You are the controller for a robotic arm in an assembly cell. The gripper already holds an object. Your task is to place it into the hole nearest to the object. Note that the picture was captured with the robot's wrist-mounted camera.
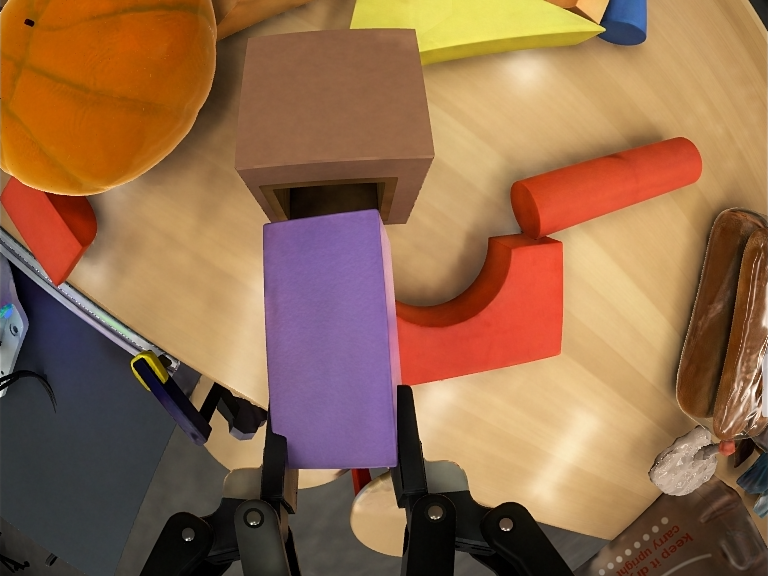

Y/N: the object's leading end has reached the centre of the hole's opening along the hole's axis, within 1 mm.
No
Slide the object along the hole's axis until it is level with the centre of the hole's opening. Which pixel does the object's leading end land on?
[331, 198]
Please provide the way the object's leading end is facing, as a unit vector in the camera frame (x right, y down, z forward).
[-0.08, -0.99, 0.15]
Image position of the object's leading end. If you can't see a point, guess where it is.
[332, 232]
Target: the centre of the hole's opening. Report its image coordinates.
[332, 205]
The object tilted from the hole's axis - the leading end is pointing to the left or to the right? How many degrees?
0 degrees
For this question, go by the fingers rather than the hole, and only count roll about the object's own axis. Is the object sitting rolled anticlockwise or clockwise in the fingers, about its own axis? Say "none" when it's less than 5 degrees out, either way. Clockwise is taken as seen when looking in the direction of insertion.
Anticlockwise
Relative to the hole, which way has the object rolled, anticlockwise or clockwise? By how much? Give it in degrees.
Anticlockwise, 10 degrees
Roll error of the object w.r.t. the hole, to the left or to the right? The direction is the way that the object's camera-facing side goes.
Left
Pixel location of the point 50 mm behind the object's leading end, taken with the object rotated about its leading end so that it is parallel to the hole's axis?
[341, 379]
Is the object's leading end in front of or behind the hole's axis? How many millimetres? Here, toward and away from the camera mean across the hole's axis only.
In front, 7.1 mm
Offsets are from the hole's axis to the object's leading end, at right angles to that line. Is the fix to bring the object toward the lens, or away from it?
Away from the lens, 7.1 mm.
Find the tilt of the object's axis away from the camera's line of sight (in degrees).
73 degrees
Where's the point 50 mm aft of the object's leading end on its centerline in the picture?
[342, 379]
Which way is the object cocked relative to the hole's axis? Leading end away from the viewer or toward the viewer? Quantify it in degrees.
Away, 1 degree
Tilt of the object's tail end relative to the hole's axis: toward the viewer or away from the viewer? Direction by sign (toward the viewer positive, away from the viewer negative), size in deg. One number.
+1
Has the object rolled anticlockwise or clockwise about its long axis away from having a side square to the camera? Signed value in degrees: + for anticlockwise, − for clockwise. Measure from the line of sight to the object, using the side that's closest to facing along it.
+12
